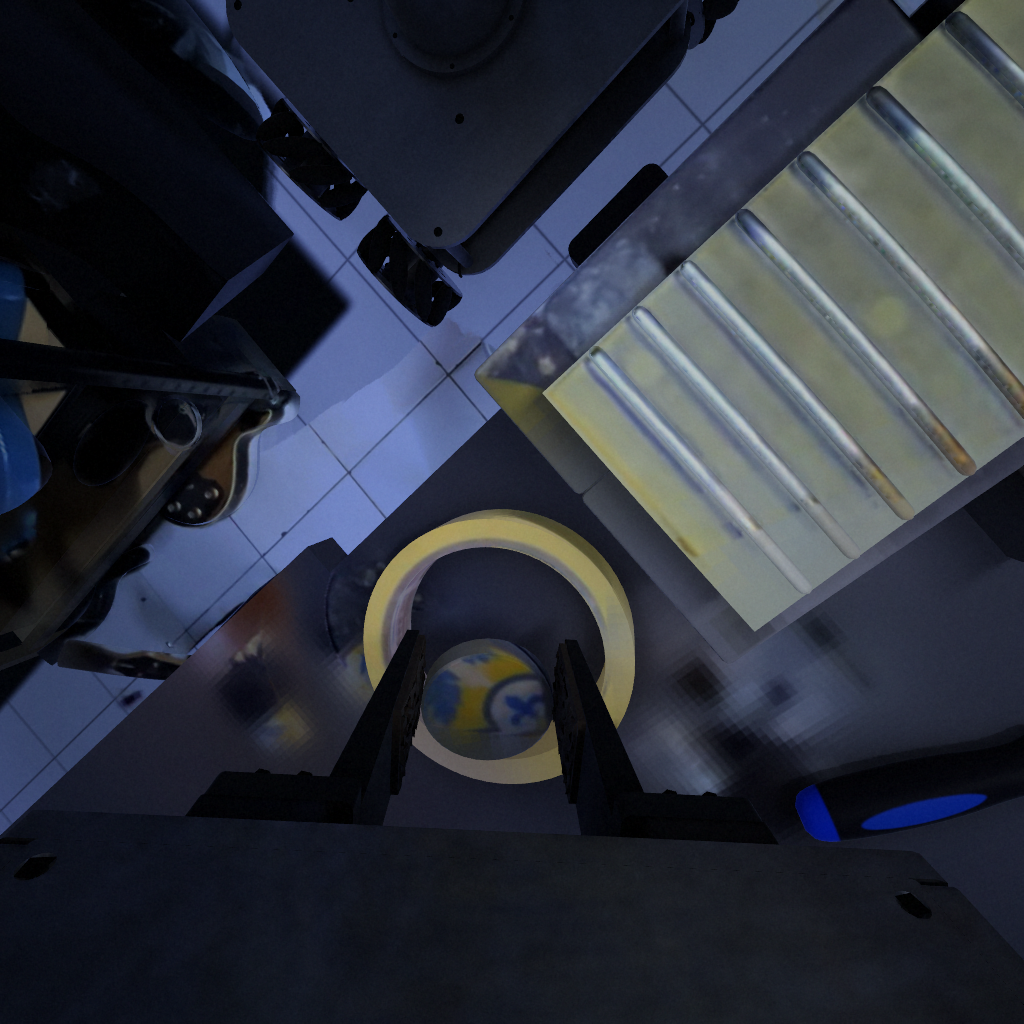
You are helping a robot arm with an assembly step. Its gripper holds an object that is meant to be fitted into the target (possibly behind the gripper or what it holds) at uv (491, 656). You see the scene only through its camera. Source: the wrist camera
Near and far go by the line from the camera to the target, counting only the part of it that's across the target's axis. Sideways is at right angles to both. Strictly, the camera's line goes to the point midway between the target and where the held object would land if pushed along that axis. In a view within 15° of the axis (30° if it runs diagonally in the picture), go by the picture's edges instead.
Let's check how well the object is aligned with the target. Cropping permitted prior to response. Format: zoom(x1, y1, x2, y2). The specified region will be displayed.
zoom(250, 390, 750, 890)
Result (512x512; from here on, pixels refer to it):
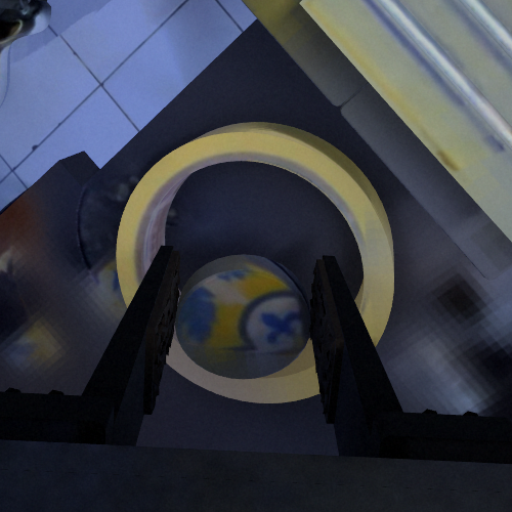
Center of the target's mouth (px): (247, 272)
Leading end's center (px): (244, 306)
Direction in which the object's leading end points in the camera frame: [-0.02, -0.35, 0.94]
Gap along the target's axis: 9.0 mm
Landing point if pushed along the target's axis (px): (250, 294)
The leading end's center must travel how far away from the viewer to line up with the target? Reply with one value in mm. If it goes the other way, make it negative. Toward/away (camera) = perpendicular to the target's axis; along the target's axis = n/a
-6.6
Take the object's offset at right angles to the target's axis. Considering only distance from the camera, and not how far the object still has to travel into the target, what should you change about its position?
Move it closer to the camera
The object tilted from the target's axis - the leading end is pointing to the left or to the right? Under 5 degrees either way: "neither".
Left
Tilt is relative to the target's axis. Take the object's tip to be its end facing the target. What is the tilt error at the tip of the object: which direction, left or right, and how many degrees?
Left, 17°
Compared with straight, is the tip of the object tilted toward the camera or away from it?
The tip is tilted 4° toward the camera.
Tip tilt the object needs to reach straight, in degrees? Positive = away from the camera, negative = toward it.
+4°
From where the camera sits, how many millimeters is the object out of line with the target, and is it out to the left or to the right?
4.5 mm, to the right
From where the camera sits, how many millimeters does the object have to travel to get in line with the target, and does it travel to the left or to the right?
4.5 mm, to the left
